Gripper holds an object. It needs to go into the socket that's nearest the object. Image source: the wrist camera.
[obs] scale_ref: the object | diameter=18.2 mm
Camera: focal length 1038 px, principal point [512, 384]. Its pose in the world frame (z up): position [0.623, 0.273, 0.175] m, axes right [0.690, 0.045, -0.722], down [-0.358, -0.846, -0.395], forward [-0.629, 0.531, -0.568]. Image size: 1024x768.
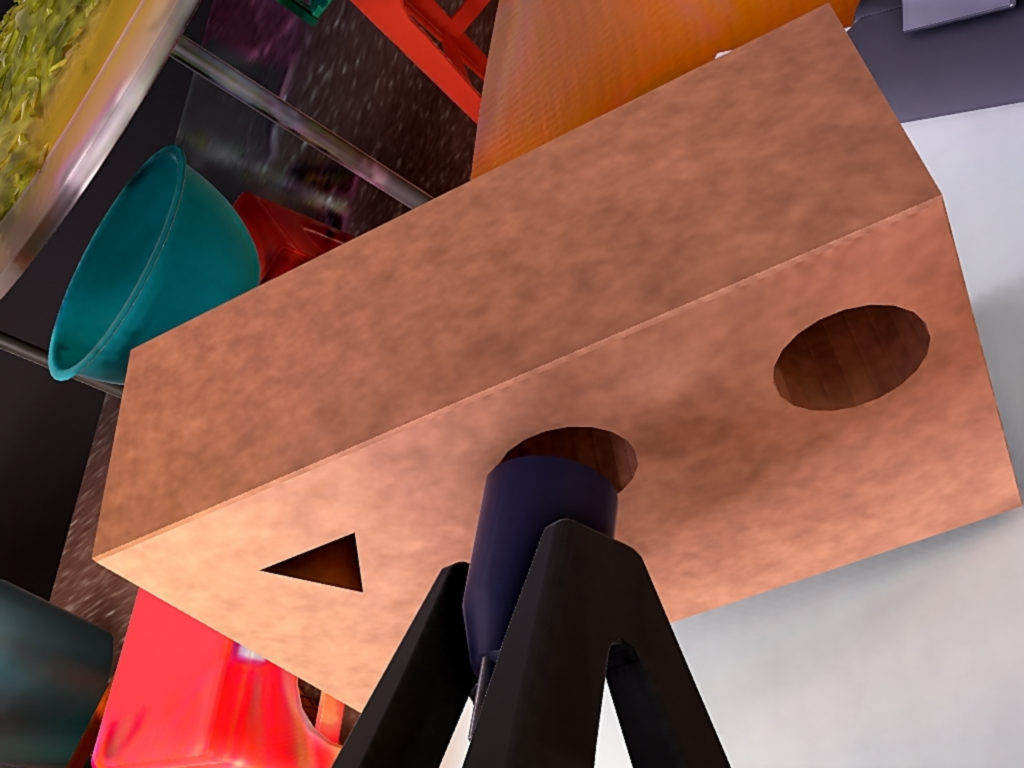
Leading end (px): [551, 495]
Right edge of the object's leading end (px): [618, 498]
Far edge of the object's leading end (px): [557, 531]
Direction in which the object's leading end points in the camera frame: [0.15, -0.77, 0.63]
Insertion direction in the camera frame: [-0.10, -0.75, 0.65]
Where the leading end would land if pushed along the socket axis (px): [546, 464]
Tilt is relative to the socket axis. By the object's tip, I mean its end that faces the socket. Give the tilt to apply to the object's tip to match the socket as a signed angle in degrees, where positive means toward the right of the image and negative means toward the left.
-15°
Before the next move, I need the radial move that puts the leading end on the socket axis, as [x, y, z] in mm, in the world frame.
[0.5, 0.1, -3.6]
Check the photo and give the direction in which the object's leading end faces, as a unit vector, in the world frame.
[-0.02, 0.99, -0.16]
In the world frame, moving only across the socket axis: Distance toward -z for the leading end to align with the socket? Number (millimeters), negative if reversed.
4
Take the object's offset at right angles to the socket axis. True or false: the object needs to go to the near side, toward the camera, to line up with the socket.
False
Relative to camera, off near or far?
Near
